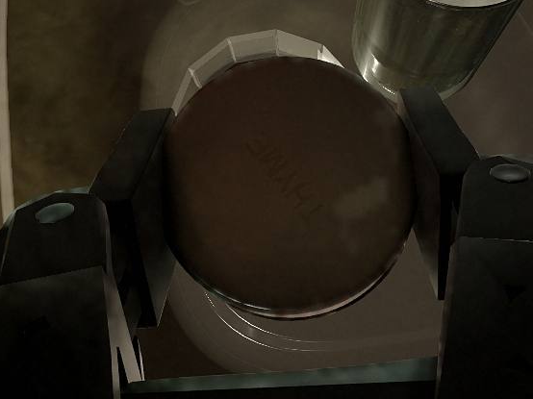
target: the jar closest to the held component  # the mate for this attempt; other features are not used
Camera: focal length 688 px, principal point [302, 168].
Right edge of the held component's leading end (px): [414, 194]

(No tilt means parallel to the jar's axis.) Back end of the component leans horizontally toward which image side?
Left

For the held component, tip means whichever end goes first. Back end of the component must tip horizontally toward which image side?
Right
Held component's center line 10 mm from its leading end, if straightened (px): [289, 185]

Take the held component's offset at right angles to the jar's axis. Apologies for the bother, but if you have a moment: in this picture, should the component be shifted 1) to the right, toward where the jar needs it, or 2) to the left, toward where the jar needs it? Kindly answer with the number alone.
2

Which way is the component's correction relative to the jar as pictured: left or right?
Left
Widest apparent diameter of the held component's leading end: 245 px
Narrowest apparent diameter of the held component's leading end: 238 px

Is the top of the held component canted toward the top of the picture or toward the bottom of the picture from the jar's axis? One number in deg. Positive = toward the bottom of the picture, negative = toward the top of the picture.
-1

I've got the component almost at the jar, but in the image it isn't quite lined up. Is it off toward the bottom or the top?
bottom
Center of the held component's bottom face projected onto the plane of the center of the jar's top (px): [291, 199]
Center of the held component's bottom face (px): [290, 196]
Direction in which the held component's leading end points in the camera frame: [0.05, 0.24, 0.97]
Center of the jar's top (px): [266, 120]
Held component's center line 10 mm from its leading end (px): [287, 184]
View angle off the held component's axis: 12°
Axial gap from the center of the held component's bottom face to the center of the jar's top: 3.4 mm
